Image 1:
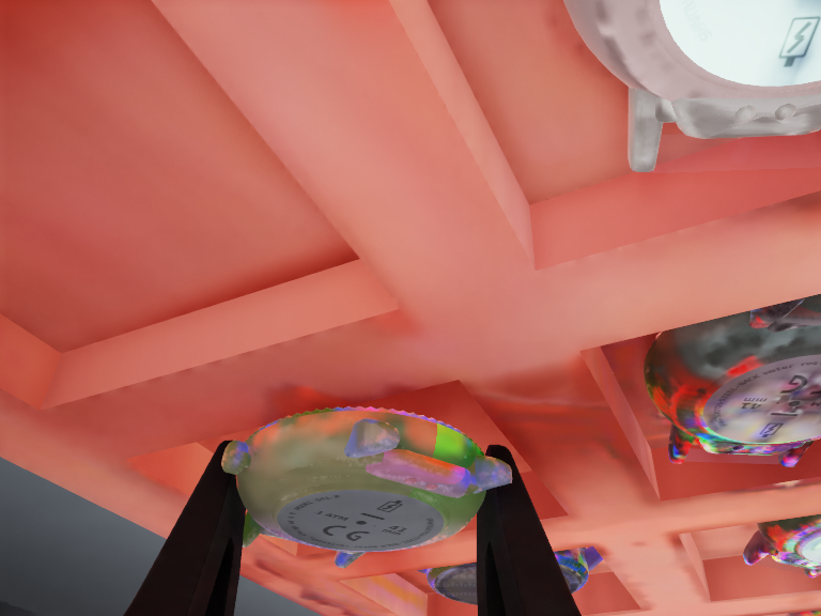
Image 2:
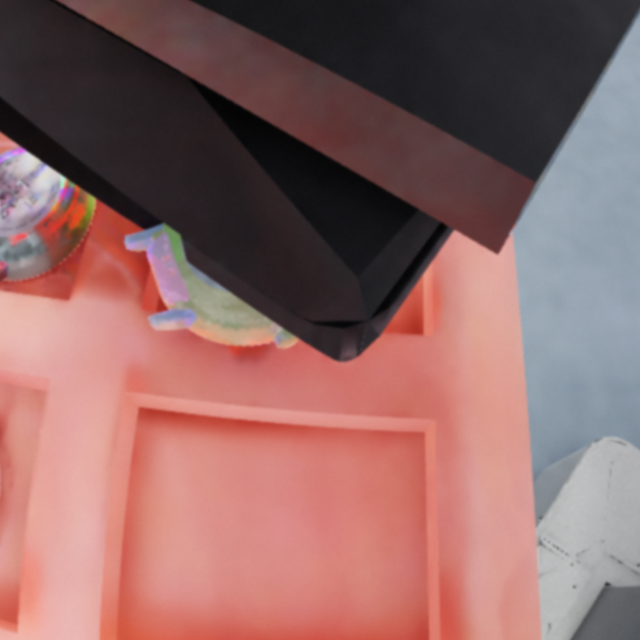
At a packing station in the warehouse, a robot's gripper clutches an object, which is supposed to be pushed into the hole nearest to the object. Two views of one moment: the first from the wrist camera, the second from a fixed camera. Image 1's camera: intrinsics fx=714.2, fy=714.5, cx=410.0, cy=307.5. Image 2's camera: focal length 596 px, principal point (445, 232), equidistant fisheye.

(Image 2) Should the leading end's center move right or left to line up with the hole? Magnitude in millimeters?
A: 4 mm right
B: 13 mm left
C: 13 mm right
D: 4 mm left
C

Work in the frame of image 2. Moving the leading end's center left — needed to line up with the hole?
No

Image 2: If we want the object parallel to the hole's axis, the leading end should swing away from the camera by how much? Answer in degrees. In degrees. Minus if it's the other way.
1

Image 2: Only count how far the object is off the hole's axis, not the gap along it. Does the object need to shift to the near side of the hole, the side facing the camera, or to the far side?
far

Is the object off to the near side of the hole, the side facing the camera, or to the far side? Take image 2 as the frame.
near

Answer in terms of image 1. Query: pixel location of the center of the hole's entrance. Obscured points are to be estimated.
(360, 488)

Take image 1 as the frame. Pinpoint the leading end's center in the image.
(363, 461)

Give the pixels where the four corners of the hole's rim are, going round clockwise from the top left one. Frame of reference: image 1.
(122, 458), (460, 378), (570, 515), (297, 556)

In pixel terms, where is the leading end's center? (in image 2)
(247, 262)

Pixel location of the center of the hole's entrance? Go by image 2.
(297, 216)

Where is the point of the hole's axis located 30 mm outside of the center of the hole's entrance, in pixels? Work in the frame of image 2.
(298, 135)

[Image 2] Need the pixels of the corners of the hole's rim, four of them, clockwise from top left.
(192, 118), (431, 142), (434, 337), (139, 310)

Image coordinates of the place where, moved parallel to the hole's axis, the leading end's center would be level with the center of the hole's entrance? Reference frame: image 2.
(248, 268)

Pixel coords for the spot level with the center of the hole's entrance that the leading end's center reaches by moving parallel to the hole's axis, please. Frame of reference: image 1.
(364, 445)
